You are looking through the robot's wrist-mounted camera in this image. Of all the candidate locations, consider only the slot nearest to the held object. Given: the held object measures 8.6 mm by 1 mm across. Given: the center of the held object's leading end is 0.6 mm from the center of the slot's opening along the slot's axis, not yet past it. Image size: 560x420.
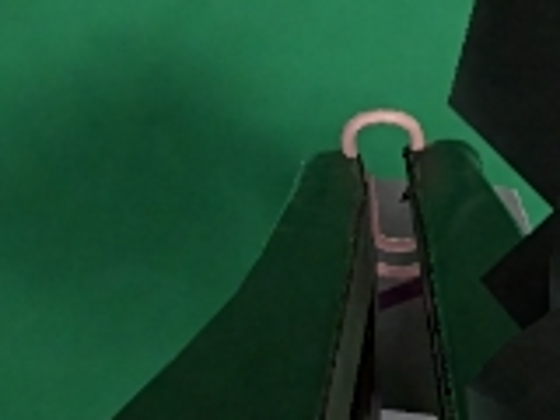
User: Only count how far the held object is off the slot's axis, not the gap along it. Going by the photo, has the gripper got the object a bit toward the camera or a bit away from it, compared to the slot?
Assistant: A bit away from the camera, 2 mm.
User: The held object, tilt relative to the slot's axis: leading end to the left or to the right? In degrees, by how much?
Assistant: Left, 10°
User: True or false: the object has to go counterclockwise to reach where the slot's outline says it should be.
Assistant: True.
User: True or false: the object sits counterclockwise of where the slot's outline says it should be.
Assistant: False.
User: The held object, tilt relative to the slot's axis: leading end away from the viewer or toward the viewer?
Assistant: Away
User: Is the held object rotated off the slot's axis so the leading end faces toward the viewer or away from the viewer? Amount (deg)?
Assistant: Away, 8°
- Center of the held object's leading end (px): x=403, y=275
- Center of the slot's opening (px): x=408, y=290
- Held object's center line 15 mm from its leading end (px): x=395, y=194
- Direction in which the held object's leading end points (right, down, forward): [0.07, 0.58, 0.81]
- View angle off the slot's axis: 37°
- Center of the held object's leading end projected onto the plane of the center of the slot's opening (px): x=405, y=278
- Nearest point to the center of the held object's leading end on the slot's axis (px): x=407, y=287
